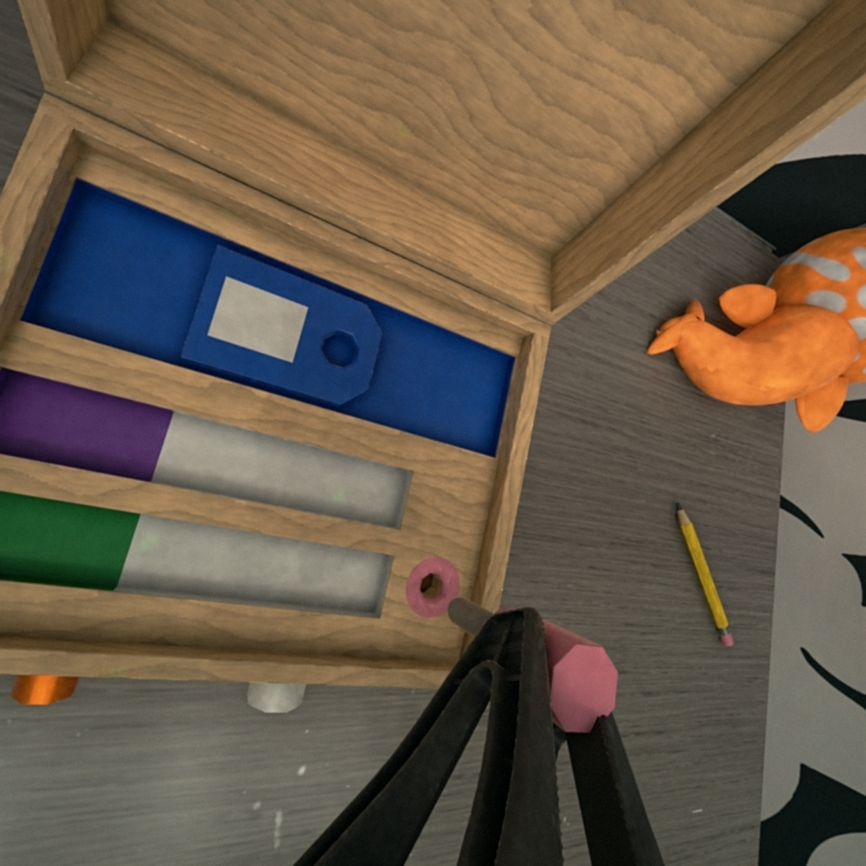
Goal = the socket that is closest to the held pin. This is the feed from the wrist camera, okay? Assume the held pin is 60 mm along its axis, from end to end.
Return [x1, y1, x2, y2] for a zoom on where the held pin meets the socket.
[360, 520, 490, 650]
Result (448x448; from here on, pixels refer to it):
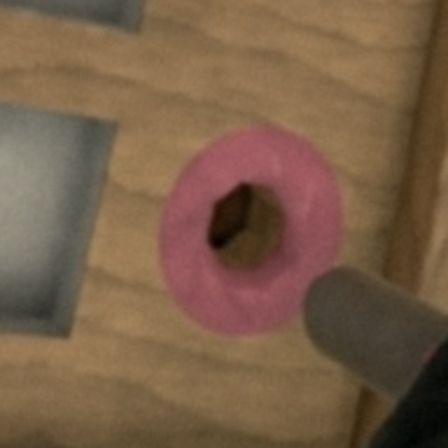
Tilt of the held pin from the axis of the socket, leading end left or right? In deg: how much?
4° right
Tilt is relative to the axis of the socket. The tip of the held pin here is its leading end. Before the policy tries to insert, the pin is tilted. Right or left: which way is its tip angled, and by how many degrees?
Right, 4 degrees
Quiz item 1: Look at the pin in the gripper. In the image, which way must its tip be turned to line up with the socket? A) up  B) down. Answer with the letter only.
A
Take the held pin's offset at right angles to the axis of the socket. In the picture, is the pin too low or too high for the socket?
It's too high in the picture.
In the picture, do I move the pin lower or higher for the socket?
Move it lower in the picture.
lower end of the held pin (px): (326, 301)
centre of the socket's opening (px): (253, 230)
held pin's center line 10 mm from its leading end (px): (374, 330)
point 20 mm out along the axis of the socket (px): (341, 286)
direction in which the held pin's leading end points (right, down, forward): [-0.35, 0.13, 0.93]
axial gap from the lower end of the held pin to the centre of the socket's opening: 26 mm
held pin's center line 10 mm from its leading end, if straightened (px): (381, 337)
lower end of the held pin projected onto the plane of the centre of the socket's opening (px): (212, 225)
